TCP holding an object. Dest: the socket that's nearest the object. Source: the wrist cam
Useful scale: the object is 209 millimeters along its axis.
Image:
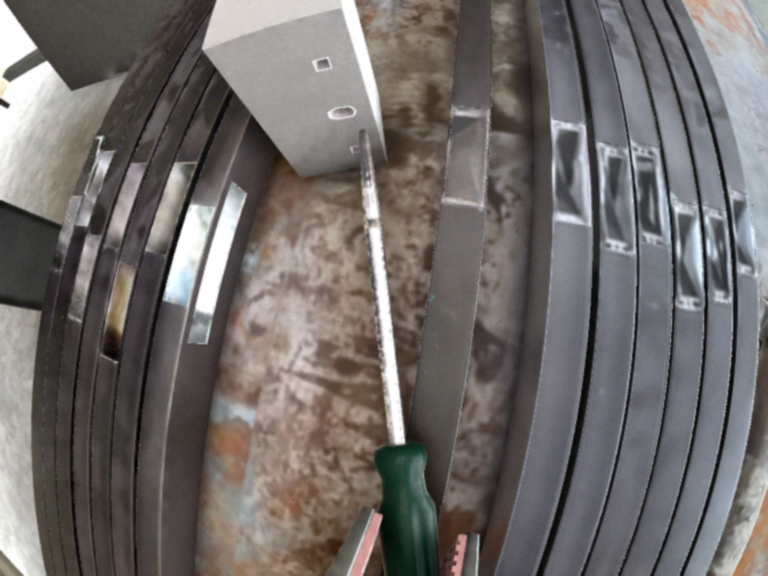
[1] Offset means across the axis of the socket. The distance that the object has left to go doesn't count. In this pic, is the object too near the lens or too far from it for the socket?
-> Too far

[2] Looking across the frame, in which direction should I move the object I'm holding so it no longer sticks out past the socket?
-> To the left.

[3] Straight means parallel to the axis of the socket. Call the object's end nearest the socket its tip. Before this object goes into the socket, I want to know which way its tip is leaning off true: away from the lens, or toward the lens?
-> Away from the lens

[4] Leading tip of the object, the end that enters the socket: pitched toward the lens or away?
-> Away

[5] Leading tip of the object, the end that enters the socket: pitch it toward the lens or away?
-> Toward the lens
